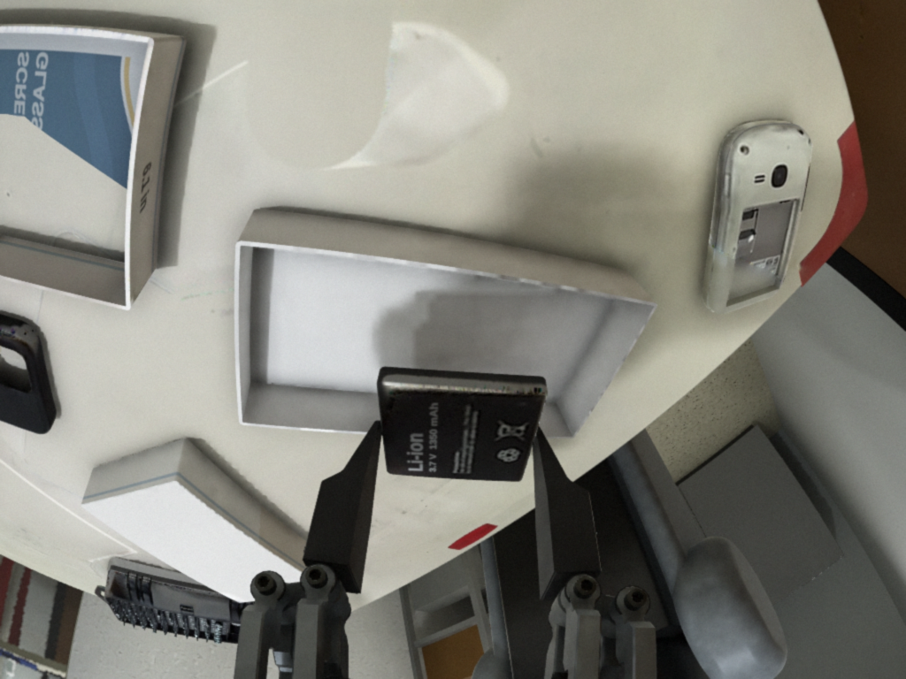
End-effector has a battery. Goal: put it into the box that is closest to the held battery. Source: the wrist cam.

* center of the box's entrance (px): [448, 366]
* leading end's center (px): [458, 423]
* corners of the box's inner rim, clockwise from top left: [237, 242], [654, 305], [573, 436], [242, 423]
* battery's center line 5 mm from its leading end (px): [458, 434]
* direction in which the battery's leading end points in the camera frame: [0.04, -0.64, 0.77]
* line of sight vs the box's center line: 44°
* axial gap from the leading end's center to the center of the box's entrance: 24.0 mm
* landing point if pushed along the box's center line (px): [446, 376]
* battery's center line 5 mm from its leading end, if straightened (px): [461, 433]
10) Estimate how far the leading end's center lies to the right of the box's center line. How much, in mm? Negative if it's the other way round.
-2.0
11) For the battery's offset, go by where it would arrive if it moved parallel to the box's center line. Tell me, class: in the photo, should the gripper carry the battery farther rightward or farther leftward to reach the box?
It should carry it farther rightward.
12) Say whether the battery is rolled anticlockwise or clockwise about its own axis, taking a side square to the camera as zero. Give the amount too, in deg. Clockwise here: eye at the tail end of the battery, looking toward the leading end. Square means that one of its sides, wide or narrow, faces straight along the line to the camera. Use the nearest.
2° clockwise
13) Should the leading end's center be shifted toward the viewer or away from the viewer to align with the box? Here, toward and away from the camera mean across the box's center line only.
toward
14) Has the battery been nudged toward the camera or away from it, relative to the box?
Away from it
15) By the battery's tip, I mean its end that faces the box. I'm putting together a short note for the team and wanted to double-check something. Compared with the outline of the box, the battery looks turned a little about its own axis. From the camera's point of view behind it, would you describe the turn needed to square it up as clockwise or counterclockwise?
Clockwise
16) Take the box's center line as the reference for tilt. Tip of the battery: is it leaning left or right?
Right.
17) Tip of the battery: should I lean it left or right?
Left.
